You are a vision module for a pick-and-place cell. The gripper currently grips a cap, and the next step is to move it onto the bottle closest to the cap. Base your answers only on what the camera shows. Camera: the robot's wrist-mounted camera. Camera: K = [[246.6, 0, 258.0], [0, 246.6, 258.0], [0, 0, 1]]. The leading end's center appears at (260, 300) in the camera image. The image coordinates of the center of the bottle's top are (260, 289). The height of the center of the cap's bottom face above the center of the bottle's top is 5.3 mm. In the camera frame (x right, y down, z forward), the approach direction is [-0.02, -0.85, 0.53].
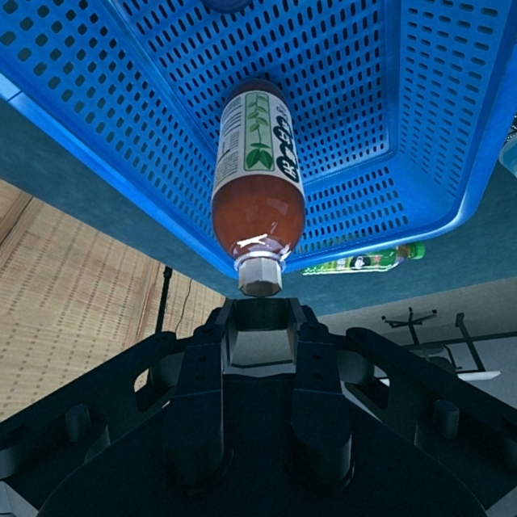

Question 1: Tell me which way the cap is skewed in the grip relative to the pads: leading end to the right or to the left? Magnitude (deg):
1° left
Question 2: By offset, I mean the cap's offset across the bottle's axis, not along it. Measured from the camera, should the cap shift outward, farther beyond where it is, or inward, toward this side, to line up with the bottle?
Inward
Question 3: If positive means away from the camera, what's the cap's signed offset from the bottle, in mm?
+3.3 mm
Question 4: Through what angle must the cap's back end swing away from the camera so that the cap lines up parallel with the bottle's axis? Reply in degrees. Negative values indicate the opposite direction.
-17
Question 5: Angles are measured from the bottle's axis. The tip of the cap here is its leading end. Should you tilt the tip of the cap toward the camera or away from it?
away
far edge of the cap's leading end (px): (260, 302)
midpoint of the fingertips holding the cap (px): (261, 317)
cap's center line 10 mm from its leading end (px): (261, 317)
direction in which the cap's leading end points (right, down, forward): [-0.03, -0.97, 0.25]
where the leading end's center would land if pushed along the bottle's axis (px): (260, 291)
